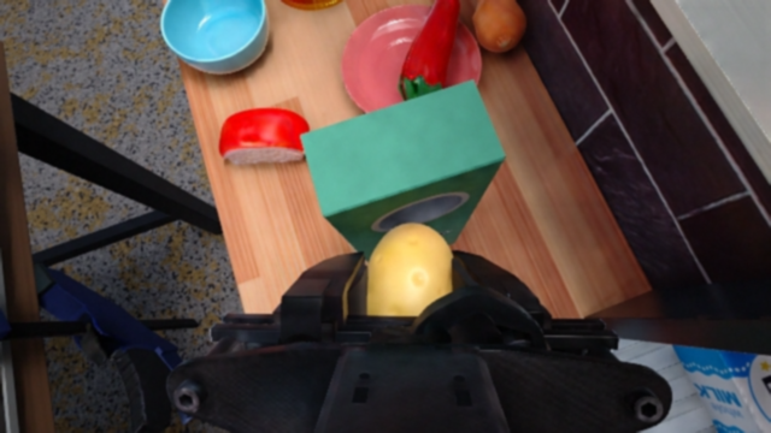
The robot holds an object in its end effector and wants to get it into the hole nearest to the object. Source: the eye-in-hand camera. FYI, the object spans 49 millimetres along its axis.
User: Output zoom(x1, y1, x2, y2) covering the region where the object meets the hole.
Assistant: zoom(310, 150, 520, 360)
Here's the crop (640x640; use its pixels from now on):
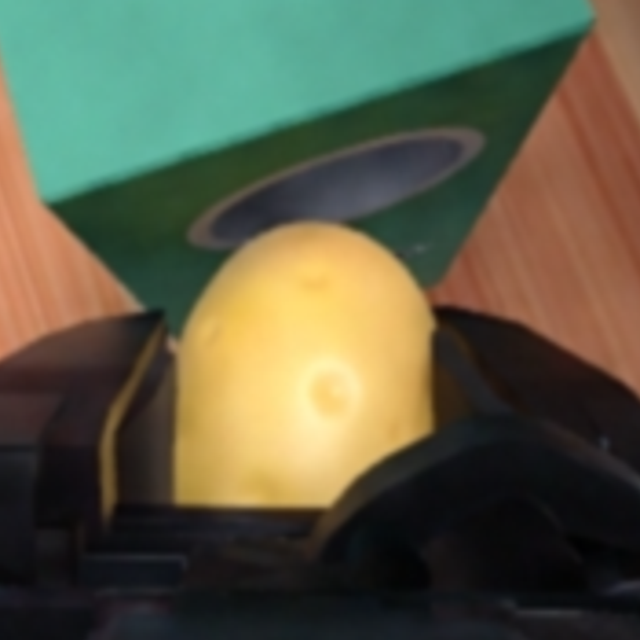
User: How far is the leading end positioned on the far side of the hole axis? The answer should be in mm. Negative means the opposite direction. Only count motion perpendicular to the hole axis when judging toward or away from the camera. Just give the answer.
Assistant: 0
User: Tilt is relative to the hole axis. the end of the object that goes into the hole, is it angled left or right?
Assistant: right
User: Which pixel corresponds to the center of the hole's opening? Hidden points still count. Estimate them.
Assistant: (336, 192)
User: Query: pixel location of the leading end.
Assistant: (319, 224)
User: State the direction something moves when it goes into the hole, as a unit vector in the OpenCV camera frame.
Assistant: [-0.30, -0.92, 0.24]
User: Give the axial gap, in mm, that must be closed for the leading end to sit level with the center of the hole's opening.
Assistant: 3 mm
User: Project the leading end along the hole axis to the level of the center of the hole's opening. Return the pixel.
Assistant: (311, 201)
